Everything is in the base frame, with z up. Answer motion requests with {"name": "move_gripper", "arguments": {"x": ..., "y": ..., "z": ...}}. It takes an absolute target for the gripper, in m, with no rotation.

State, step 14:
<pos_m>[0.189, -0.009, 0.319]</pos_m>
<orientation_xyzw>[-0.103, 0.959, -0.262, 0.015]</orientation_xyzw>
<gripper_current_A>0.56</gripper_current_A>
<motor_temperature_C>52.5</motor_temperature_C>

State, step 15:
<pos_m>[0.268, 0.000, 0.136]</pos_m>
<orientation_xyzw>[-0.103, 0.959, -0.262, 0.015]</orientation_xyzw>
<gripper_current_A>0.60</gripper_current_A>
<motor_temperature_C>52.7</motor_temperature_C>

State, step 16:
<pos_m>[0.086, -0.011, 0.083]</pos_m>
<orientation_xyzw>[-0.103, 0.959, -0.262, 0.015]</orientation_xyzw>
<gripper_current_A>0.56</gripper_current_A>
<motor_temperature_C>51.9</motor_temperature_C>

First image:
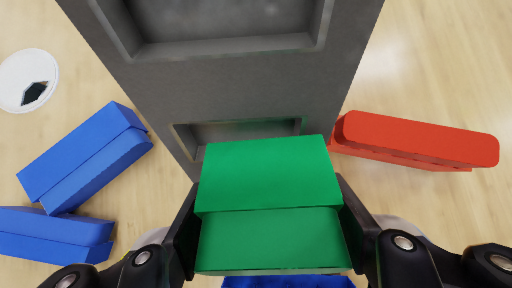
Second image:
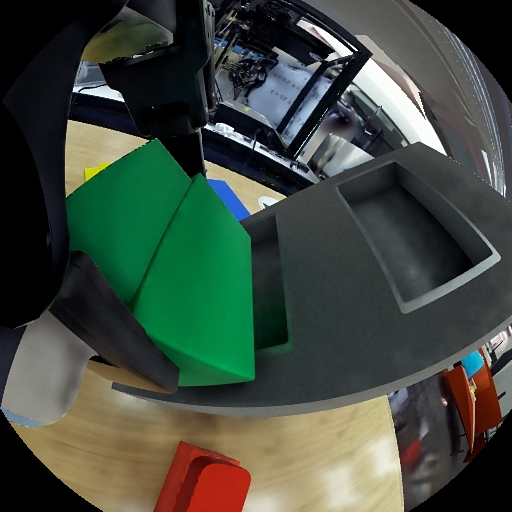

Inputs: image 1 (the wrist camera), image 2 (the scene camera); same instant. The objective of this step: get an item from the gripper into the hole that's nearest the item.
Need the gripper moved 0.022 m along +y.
{"name": "move_gripper", "arguments": {"x": 0.086, "y": 0.011, "z": 0.083}}

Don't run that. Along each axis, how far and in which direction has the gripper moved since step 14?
[-0.103, -0.002, -0.236]
